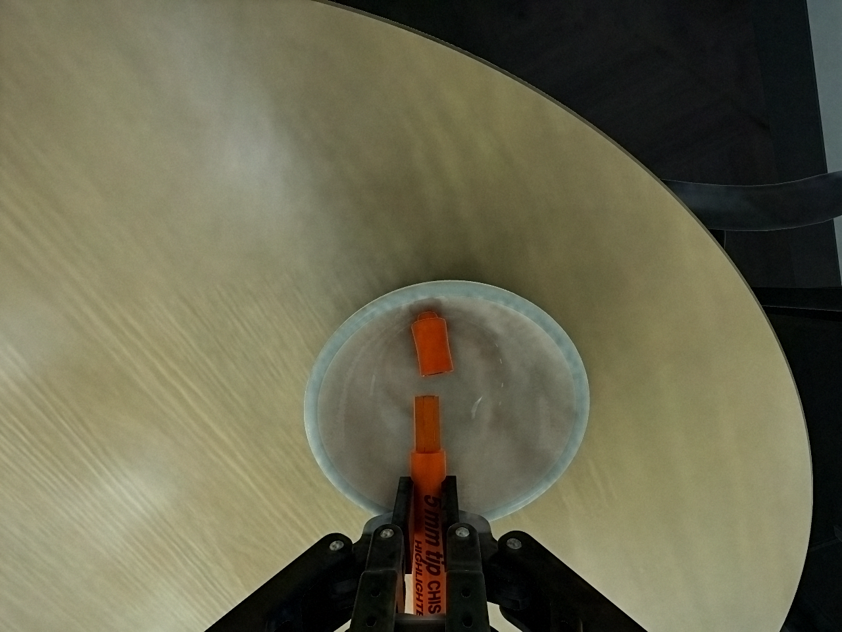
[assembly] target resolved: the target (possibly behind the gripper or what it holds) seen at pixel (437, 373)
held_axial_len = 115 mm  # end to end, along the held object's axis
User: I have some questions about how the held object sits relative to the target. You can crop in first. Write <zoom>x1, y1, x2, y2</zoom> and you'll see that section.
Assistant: <zoom>340, 350, 500, 510</zoom>
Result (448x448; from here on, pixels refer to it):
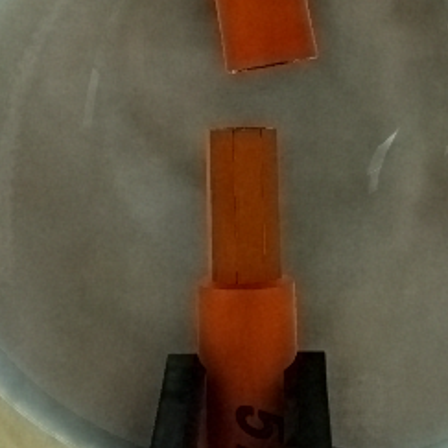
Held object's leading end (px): [240, 128]
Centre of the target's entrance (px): [272, 64]
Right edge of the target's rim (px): [311, 58]
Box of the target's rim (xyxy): [233, 58, 311, 71]
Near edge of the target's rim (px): [273, 63]
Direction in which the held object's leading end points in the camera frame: [-0.03, -0.98, 0.19]
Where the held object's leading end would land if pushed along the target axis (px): [231, 72]
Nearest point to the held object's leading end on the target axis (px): [282, 121]
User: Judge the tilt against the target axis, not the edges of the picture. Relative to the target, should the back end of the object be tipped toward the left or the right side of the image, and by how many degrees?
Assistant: Toward the right side, 8 degrees
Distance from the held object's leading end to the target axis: 7.9 mm
